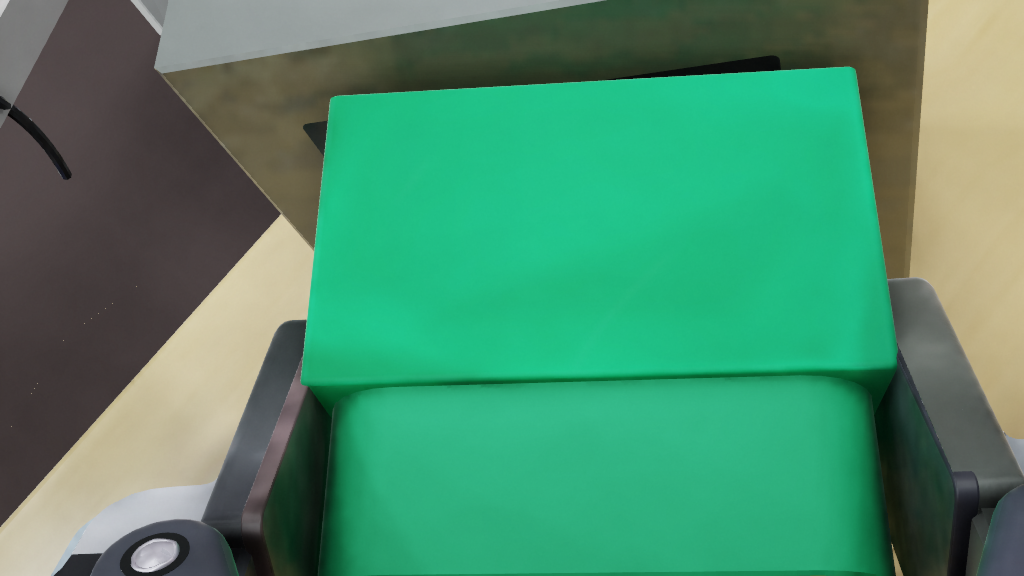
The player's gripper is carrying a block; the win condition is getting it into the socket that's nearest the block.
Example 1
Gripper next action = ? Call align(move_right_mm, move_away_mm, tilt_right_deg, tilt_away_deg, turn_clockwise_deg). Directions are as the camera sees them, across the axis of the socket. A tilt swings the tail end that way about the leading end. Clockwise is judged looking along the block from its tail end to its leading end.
align(-5.0, 11.8, -1, -1, -9)

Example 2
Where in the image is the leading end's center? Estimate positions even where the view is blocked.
[592, 152]

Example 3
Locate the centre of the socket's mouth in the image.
[556, 160]

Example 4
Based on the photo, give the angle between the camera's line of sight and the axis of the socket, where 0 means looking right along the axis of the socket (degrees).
56°

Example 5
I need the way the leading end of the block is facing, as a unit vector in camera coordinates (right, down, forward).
[0.01, -0.89, 0.45]

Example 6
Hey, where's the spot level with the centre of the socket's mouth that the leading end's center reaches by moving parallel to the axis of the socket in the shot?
[592, 110]

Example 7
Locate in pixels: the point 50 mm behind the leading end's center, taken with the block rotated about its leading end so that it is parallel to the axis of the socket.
[594, 528]
